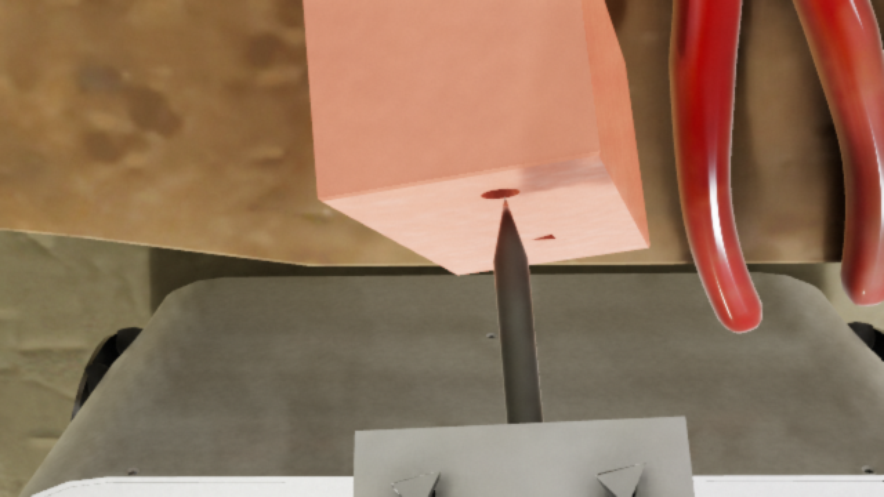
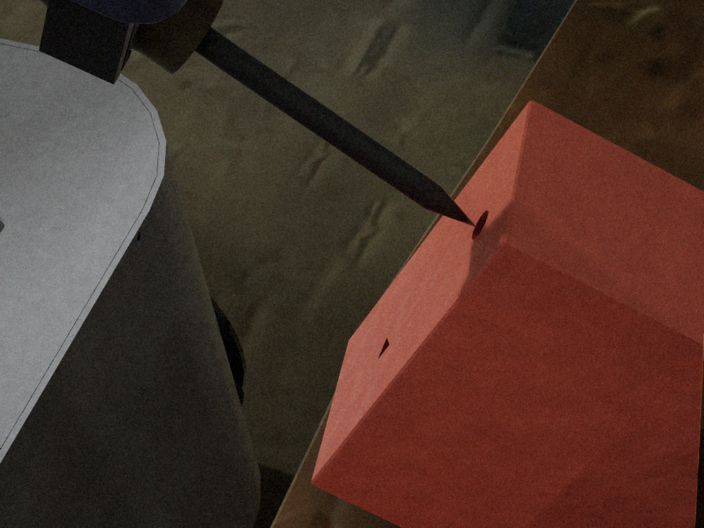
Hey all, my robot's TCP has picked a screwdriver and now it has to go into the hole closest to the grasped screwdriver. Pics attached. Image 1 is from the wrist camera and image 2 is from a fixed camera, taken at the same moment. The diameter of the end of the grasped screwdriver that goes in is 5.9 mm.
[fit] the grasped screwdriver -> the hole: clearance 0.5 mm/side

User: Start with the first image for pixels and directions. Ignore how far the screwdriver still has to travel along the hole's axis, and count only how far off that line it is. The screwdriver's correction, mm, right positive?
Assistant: -1 mm
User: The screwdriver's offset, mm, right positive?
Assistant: 1 mm
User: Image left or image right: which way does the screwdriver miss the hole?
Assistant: Image right
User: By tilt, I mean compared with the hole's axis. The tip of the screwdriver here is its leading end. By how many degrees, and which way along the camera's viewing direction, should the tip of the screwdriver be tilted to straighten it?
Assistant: 9° toward the camera
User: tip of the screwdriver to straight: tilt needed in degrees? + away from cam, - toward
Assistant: -9°
